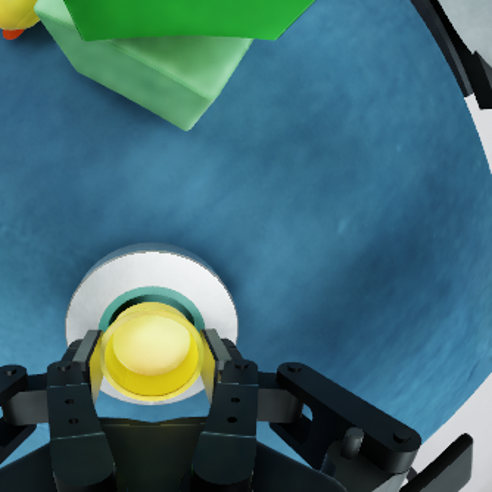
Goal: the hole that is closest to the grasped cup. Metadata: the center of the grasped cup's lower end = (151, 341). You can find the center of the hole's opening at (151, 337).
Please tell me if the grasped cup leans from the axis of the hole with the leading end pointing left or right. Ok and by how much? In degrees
0°

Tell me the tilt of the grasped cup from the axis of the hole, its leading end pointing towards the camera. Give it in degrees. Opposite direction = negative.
-2

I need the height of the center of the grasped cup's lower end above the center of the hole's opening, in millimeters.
4

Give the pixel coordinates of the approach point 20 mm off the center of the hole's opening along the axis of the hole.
(152, 357)

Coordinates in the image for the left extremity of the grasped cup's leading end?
(109, 341)

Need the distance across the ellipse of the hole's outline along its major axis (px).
91

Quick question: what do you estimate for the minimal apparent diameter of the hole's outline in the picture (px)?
80

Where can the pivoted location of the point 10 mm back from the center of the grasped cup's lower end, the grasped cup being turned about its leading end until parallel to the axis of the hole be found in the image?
(151, 350)

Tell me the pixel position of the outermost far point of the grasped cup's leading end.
(152, 376)

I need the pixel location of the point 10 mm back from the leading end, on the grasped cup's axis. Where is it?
(151, 350)

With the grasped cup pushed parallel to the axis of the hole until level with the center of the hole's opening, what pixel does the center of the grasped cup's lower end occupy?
(151, 337)
